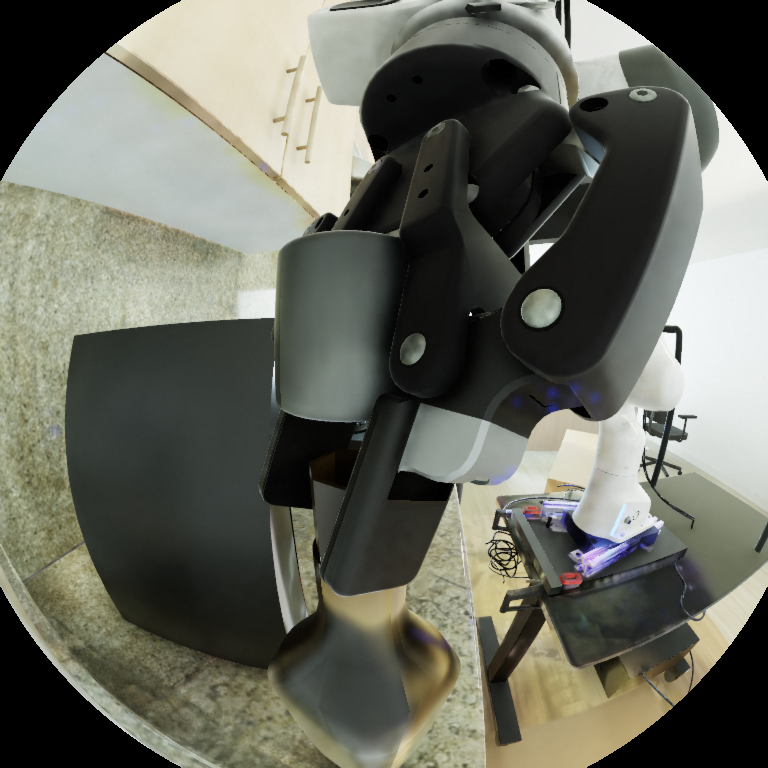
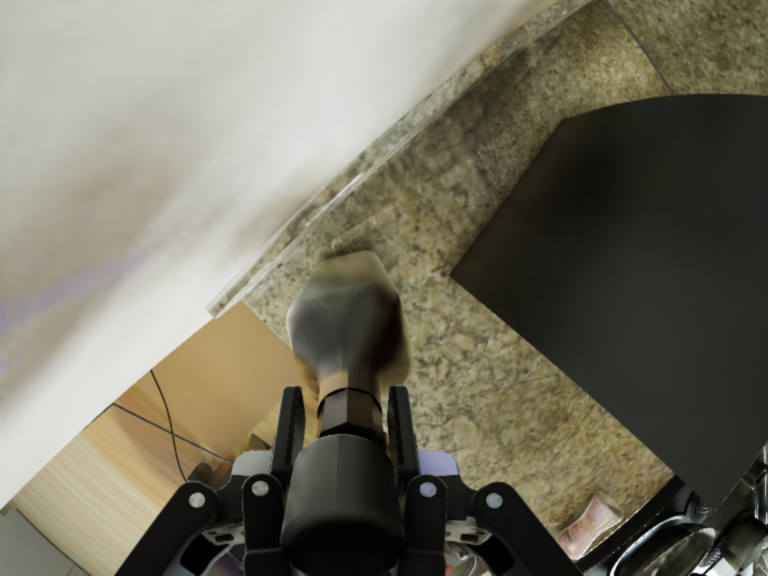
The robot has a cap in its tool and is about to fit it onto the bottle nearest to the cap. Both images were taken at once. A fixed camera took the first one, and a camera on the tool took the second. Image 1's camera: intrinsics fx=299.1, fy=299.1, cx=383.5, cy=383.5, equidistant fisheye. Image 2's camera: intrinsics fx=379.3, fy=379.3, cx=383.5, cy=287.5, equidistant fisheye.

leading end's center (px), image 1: (347, 404)
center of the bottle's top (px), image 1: (359, 466)
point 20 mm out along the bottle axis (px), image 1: (359, 385)
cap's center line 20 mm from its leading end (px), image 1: (349, 311)
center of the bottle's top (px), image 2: (349, 451)
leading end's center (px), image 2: (343, 471)
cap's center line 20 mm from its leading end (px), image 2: (343, 516)
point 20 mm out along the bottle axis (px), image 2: (349, 488)
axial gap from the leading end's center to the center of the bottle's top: 16 mm
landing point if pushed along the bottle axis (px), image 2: (344, 442)
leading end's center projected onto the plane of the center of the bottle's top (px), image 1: (348, 472)
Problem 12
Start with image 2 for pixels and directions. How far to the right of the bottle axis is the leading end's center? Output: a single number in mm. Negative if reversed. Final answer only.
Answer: -2
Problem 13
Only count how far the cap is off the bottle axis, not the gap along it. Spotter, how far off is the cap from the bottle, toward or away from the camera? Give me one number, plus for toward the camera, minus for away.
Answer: +4 mm
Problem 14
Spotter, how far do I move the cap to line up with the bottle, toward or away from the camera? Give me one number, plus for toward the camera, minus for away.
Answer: -4 mm
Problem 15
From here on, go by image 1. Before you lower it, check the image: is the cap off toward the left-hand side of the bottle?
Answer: Yes
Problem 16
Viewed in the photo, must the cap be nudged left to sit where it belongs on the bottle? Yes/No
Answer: No
